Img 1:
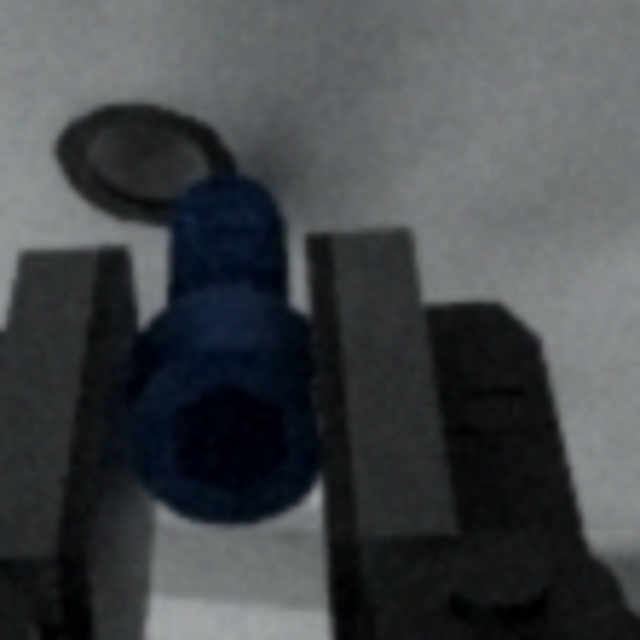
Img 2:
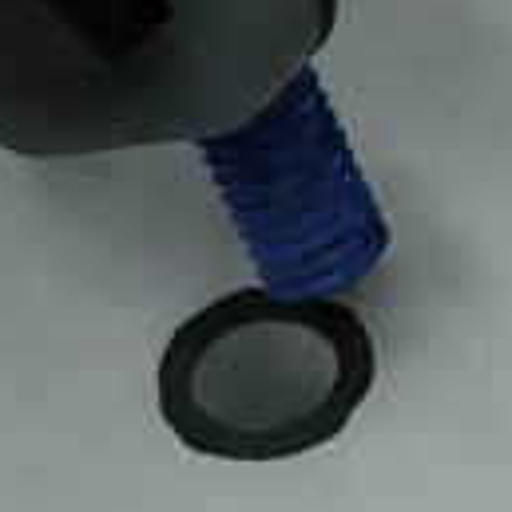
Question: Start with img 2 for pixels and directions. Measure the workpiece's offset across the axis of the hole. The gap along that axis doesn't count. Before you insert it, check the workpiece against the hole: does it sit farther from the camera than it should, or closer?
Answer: Farther
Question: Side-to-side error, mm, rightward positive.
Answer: 5.3 mm
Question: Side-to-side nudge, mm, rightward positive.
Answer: -5.3 mm
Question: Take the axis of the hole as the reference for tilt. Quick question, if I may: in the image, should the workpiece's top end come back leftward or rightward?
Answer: It should come back 10.9° rightward.
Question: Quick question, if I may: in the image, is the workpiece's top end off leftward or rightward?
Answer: It is off 10.9° leftward.
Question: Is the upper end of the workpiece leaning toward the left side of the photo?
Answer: Yes
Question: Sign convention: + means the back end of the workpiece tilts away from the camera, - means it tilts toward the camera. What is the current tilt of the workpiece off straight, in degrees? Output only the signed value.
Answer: +21.0
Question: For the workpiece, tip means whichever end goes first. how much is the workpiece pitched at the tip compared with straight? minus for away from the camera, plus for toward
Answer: +21.0°
